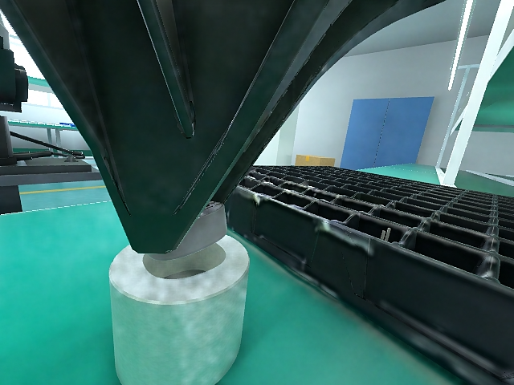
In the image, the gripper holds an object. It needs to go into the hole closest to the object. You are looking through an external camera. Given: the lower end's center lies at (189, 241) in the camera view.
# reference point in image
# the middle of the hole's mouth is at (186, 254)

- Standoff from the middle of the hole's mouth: 7.4 mm
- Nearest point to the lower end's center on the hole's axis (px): (187, 236)
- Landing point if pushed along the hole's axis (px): (188, 260)
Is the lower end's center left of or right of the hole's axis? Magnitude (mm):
Right, 0.8 mm
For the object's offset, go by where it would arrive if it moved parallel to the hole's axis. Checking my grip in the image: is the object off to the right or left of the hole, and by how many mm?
Right, 0.8 mm
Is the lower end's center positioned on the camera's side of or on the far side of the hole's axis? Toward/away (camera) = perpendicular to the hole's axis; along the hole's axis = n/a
Camera's side
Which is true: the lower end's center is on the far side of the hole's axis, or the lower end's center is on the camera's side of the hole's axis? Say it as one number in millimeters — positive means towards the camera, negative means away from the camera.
3.9
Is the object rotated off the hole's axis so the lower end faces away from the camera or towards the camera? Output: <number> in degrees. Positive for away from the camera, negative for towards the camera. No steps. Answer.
-7
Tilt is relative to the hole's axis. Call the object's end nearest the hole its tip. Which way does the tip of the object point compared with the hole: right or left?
Right
